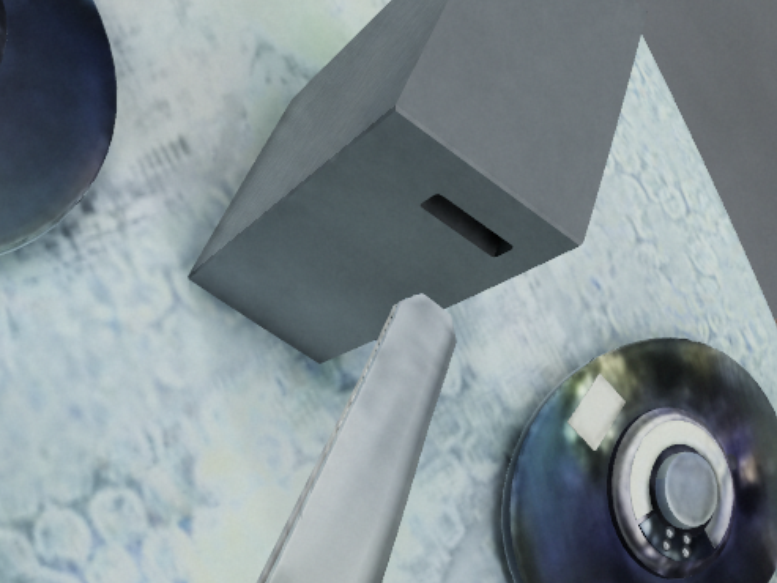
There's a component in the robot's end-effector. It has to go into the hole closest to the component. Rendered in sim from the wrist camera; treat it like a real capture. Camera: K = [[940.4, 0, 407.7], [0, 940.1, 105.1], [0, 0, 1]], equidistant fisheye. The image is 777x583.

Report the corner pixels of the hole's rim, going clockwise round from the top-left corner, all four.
(418, 205), (438, 192), (515, 247), (493, 258)

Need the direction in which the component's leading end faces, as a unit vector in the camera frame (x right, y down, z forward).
[0.29, -0.57, 0.77]

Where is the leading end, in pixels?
(431, 307)

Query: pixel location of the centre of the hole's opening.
(466, 226)

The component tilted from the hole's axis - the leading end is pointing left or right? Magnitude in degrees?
left, 1 deg

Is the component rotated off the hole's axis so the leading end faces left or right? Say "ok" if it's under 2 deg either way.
ok

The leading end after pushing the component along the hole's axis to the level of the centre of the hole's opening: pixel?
(466, 219)

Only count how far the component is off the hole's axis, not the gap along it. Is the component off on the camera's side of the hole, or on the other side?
the camera's side

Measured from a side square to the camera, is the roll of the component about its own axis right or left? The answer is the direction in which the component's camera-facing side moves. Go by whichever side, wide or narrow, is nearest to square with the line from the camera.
right

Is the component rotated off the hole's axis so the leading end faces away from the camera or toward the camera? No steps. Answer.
away

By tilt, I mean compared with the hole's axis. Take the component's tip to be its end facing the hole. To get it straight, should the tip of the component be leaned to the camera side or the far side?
Lean it 12° to the camera side.
